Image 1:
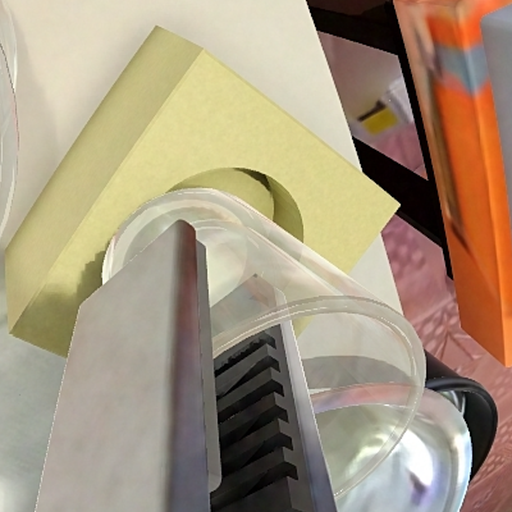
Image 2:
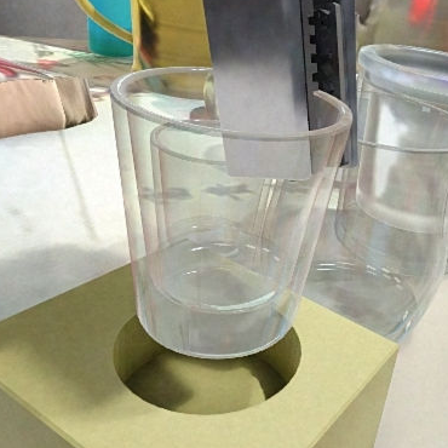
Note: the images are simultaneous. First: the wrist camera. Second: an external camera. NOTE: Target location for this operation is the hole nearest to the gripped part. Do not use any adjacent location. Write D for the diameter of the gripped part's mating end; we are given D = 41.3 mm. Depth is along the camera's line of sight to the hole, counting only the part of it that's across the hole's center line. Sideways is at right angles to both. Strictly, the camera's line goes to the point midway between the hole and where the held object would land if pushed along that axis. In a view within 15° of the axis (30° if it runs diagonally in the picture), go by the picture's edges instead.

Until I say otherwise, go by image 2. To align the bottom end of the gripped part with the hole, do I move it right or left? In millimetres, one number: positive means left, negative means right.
1.1

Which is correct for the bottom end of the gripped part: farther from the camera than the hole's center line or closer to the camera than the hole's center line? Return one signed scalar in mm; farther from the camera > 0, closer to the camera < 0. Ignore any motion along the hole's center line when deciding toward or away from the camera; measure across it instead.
9.0
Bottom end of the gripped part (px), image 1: (186, 265)
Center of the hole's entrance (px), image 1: (220, 255)
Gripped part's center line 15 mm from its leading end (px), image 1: (208, 301)
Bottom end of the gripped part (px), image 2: (219, 309)
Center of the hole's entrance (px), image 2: (211, 344)
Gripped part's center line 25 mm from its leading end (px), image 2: (227, 220)
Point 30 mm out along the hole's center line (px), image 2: (221, 233)
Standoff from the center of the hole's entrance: 3.5 mm
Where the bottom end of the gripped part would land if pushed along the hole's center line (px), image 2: (218, 320)
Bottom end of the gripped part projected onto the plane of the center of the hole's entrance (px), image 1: (182, 258)
